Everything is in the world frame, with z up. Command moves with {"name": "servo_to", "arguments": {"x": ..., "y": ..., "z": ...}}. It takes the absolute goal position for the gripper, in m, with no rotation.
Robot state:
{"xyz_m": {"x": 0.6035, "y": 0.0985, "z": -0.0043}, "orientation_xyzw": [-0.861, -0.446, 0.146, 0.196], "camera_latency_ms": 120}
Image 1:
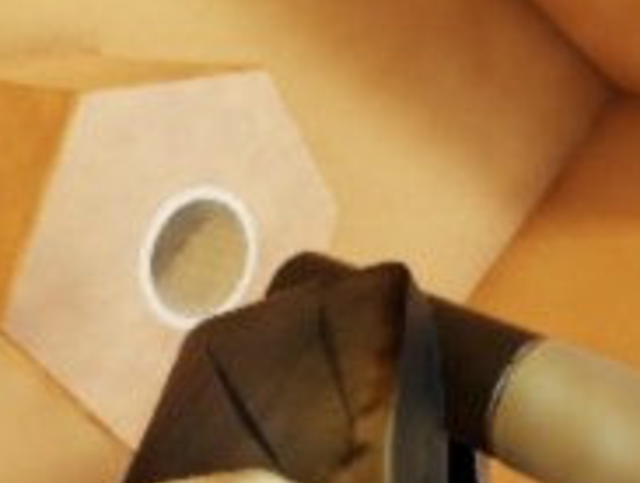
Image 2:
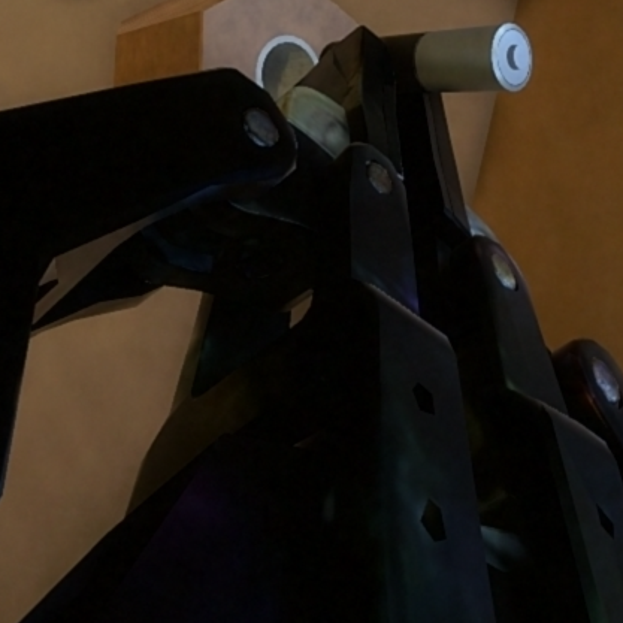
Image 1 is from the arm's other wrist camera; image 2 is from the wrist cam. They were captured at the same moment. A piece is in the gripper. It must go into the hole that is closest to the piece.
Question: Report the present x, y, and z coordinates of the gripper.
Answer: {"x": 0.6035, "y": 0.0985, "z": -0.0043}
